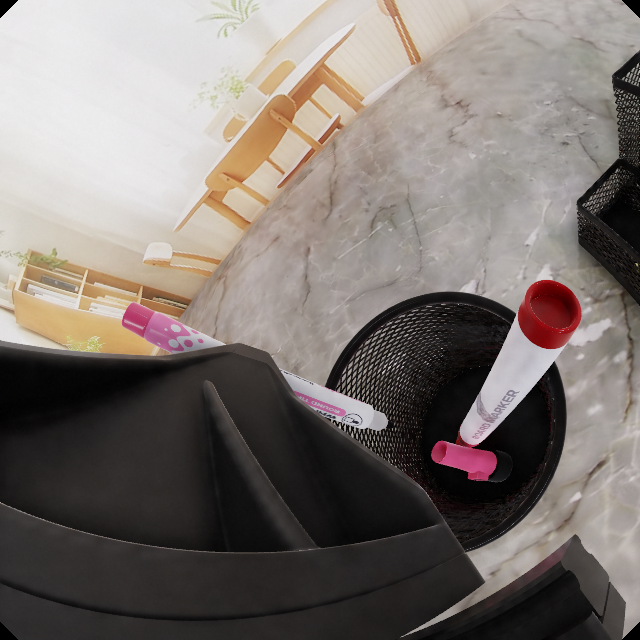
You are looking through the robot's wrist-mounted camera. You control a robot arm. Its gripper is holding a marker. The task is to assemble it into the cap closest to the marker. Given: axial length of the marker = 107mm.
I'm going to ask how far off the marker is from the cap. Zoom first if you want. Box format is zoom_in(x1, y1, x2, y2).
zoom_in(300, 350, 470, 520)
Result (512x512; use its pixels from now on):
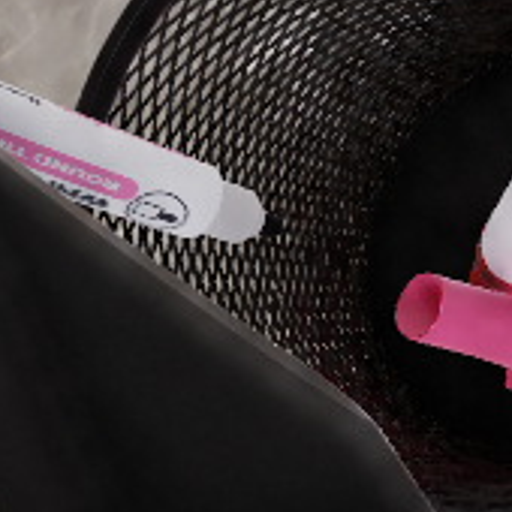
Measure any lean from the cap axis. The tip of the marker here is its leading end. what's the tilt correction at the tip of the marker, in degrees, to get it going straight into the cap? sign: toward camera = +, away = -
+8°
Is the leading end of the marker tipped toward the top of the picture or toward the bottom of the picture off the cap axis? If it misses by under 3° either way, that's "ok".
ok
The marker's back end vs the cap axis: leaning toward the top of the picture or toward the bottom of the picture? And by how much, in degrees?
0°
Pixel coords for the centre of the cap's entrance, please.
[418, 305]
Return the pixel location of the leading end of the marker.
[284, 231]
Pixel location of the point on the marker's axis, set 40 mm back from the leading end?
[29, 139]
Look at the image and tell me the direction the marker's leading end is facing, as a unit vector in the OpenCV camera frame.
[0.85, 0.43, 0.32]
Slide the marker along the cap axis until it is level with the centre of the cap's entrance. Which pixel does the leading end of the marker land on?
[430, 278]
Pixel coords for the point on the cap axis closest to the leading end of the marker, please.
[271, 261]
